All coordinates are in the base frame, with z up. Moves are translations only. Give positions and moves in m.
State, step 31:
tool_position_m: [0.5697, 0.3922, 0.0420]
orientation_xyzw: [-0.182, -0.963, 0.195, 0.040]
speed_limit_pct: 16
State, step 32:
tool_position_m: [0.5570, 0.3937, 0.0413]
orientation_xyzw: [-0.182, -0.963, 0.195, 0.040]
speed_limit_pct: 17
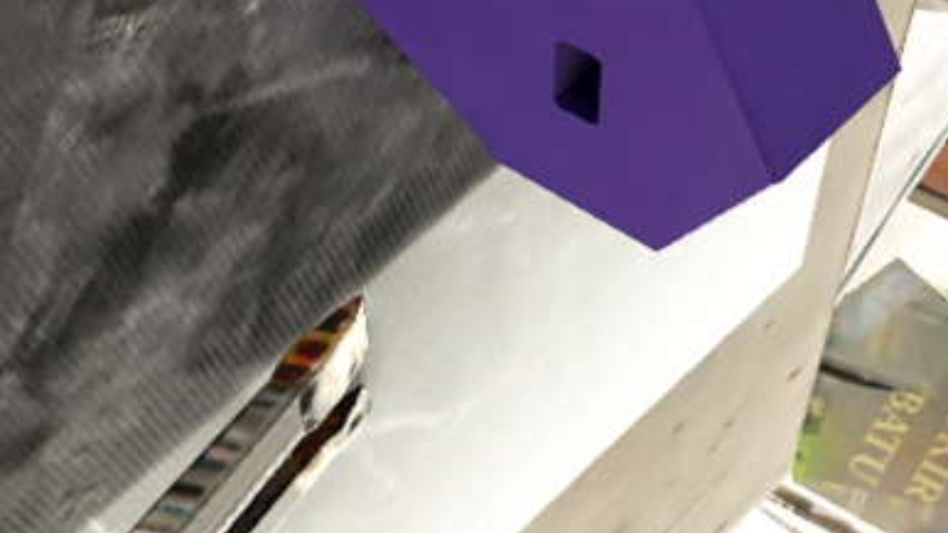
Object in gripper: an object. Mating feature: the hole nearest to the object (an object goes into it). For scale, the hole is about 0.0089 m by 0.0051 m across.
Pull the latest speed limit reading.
17%
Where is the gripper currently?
[0.5570, 0.3937, 0.0413]
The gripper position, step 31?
[0.5697, 0.3922, 0.0420]
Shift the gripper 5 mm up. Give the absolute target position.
[0.5570, 0.3937, 0.0463]
